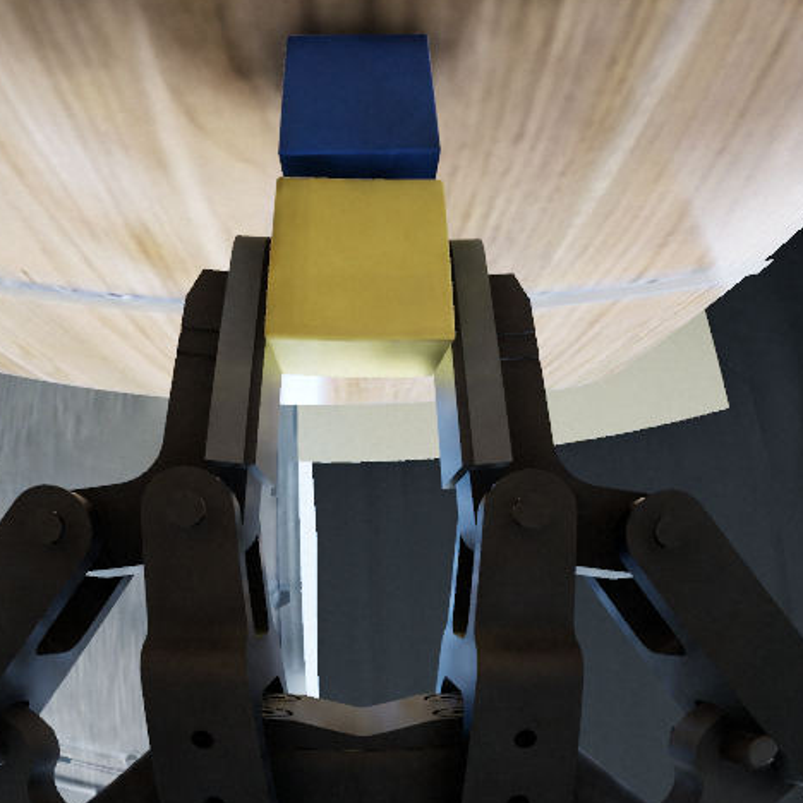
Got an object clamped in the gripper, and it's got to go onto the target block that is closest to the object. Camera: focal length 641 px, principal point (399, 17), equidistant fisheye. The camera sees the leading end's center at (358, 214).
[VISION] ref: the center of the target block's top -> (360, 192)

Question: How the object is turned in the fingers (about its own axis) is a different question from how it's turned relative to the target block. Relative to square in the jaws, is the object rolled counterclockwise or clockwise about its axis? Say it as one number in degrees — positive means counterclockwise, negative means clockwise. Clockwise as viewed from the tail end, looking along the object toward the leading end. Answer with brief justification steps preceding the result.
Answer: Across its leading end, its midline runs from (282, 211) to (434, 214)
Square in the fingers, that would run from (282, 212) to (434, 214)
So it's rolled about 1° clockwise
Final answer: -1
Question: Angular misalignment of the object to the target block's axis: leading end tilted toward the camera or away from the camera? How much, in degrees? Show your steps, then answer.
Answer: Leading end at (358, 214)
20 mm back along its center line: (358, 326)
If it were straight, that would be at (362, 326)
The difference has a component of 0.4 px away from the camera
At about 1.79 px/mm, that's 0.4 / 1.79 = 0.2 mm
Its tail end leans asin(0.2 / 20) = 1° that way, so its leading end points toward the camera
Final answer: toward, 1°
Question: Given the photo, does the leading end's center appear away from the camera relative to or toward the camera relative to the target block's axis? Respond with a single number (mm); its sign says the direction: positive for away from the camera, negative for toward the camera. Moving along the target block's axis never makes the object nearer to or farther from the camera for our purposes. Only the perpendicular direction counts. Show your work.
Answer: Leading end at (358, 214), target block at (360, 192)
Gap along the axis ≈ 2.8 mm
Pushed straight on, it lands at (358, 200)
Its miss has a component of 7.1 px away from the camera
Scale that way ≈ 2.75 px/mm
Offset = 7.1 / 2.75 = 2.6 mm
Final answer: 2.6
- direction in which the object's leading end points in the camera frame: [-0.03, -0.72, 0.69]
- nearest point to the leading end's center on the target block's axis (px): (360, 207)
